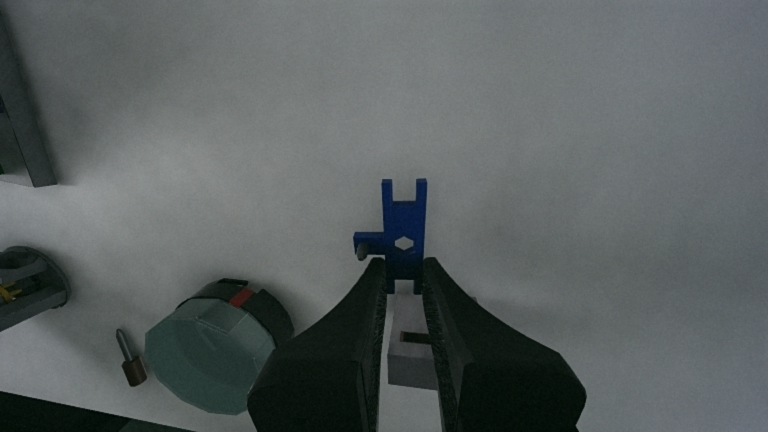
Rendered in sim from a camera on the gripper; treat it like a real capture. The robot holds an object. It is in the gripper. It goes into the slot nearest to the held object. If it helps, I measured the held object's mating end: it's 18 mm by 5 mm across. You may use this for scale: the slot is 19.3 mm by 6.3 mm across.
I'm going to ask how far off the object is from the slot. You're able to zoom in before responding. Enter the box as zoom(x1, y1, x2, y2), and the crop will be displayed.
zoom(240, 160, 510, 430)
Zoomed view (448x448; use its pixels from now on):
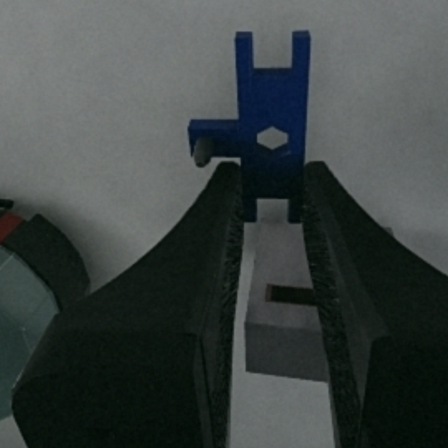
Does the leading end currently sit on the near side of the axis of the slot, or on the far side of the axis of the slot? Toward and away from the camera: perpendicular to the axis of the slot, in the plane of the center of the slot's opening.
far side
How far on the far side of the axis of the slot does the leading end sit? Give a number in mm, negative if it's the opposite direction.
4
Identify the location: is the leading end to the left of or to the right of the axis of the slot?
left
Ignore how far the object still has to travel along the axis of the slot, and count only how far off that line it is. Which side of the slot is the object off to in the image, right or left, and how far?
Left, 10 mm
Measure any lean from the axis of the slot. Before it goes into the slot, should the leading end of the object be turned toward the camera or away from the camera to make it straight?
toward
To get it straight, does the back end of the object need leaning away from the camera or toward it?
Away from the camera
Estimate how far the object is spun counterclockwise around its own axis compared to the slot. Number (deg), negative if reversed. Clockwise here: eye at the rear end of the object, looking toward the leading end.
5
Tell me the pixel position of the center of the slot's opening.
x=300, y=295
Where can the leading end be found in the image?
x=272, y=217
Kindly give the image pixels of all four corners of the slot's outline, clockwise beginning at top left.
x=271, y=285, x=330, y=291, x=331, y=307, x=270, y=300
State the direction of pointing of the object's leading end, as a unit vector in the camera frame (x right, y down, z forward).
[0.04, 0.87, 0.50]
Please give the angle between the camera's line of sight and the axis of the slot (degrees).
44 degrees
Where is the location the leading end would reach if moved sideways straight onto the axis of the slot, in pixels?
x=302, y=228
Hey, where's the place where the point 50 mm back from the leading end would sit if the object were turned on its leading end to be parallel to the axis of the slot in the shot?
x=272, y=64
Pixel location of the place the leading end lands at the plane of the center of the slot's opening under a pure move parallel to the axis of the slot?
x=271, y=283
